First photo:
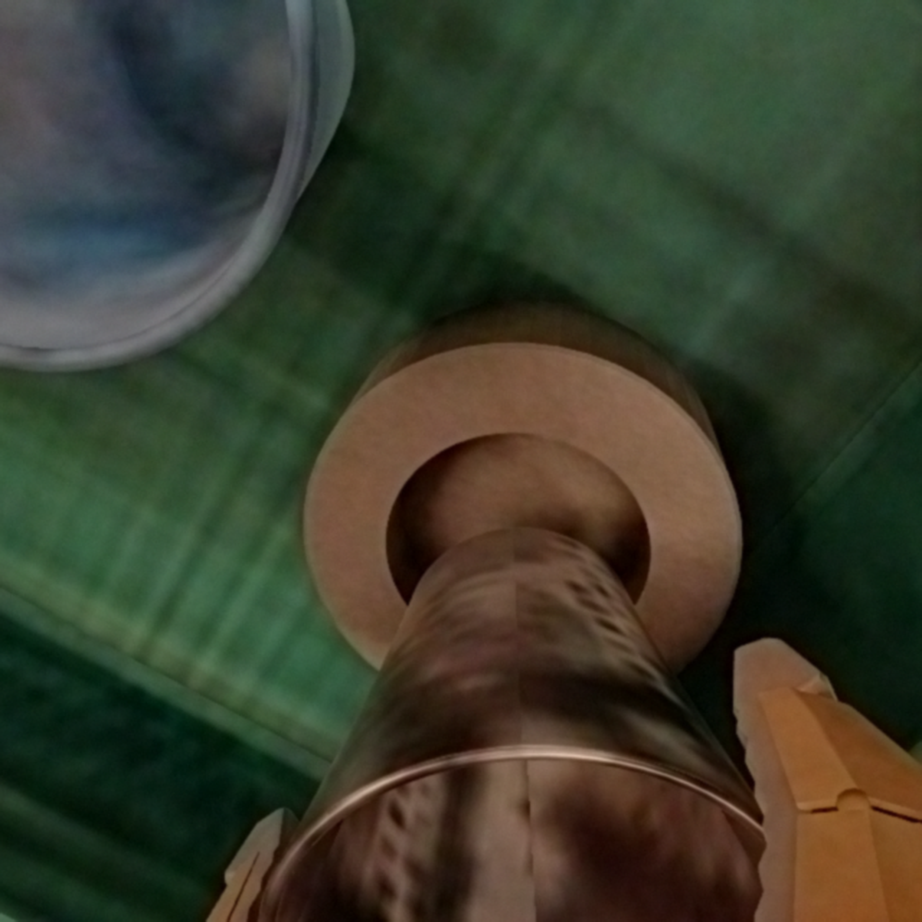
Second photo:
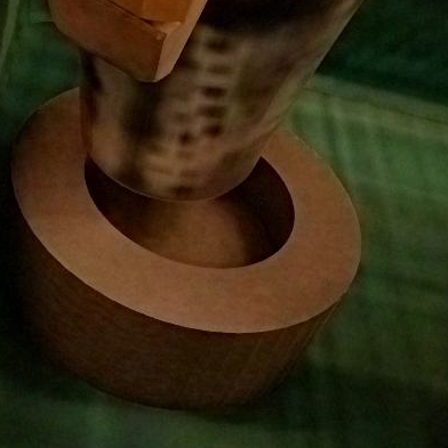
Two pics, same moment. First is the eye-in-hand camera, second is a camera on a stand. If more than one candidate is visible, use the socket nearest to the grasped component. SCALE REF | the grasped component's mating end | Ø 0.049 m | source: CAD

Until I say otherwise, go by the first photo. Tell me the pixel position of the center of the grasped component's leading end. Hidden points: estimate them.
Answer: (518, 617)

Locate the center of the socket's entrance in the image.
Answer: (515, 554)

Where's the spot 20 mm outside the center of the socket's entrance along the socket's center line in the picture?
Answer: (508, 610)

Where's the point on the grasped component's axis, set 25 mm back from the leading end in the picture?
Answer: (522, 696)

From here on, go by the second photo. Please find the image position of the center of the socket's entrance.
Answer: (190, 186)

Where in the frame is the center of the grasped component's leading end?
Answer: (167, 142)

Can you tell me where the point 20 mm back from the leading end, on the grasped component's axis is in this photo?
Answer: (183, 80)

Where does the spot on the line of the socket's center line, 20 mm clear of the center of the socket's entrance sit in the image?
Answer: (215, 124)

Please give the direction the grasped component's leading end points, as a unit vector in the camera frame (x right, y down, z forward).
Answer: [-0.15, 0.67, 0.73]

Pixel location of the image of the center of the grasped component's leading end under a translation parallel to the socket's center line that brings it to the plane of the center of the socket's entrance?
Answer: (163, 154)

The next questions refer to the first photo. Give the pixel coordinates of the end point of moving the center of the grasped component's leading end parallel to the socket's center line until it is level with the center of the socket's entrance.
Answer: (519, 606)

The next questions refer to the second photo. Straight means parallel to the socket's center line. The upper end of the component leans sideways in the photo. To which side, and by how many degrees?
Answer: Left, 3°

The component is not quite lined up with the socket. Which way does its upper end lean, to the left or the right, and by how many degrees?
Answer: To the left, 3°

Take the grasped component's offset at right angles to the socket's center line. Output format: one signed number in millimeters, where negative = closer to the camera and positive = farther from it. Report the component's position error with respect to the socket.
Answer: 8.5

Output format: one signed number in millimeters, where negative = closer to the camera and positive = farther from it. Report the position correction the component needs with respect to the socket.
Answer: -8.5

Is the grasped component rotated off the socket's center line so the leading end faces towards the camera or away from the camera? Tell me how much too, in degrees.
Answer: 4° away

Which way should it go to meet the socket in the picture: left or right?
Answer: Right

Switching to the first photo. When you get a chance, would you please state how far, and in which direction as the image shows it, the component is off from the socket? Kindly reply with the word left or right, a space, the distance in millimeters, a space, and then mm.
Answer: right 2.2 mm

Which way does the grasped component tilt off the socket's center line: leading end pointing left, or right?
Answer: Left
